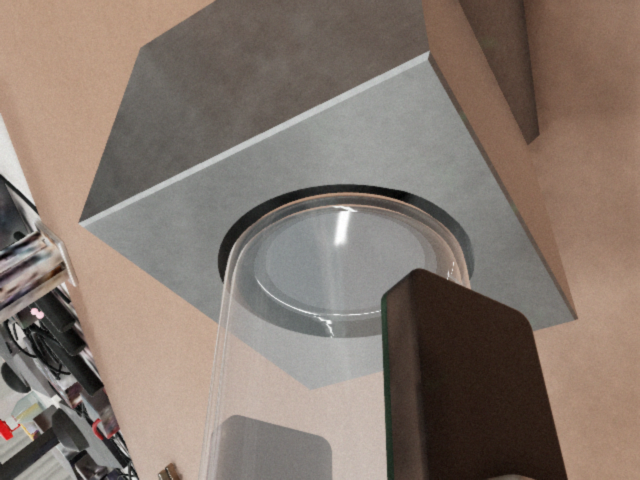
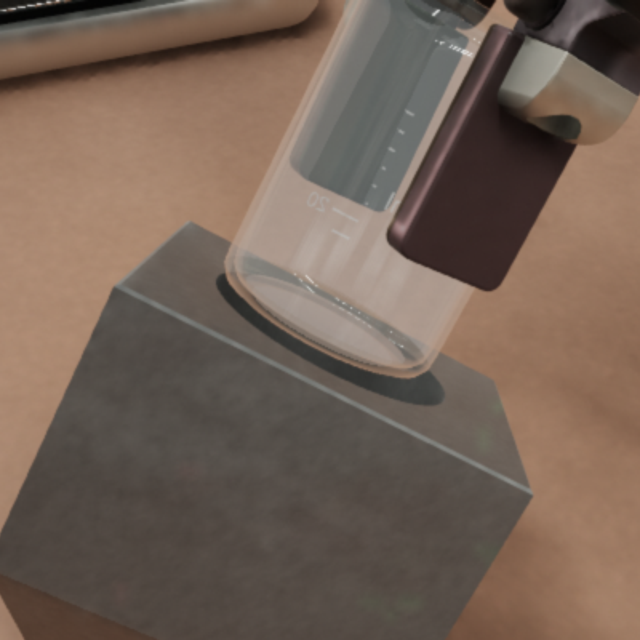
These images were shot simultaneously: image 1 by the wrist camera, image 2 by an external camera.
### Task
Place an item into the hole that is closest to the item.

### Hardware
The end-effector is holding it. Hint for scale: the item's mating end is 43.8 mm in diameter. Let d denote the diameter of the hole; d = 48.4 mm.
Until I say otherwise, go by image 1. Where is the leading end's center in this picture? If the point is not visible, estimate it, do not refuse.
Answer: (344, 263)

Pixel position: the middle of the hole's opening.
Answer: (345, 272)

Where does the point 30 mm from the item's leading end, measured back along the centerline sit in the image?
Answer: (349, 417)

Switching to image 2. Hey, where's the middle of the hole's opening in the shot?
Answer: (334, 337)

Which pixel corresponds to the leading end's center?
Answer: (322, 327)

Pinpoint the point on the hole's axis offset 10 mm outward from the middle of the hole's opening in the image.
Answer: (358, 291)

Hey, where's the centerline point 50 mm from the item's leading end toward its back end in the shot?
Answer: (449, 88)

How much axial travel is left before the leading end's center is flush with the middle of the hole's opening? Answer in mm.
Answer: 0.3 mm

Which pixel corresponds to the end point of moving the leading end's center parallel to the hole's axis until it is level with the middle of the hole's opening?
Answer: (321, 328)

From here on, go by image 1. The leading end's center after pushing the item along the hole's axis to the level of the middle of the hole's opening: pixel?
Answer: (344, 262)

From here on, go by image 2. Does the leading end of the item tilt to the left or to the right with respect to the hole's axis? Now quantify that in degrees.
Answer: 0 deg

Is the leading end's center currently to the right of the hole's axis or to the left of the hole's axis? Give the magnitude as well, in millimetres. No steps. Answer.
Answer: Left, 2.9 mm

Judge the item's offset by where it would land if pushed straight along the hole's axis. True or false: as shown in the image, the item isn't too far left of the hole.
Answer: False

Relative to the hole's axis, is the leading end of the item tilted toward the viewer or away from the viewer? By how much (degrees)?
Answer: Toward, 1 deg

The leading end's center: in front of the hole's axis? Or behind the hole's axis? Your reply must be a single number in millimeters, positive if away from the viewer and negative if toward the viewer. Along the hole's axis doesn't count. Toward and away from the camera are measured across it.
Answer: 1.3
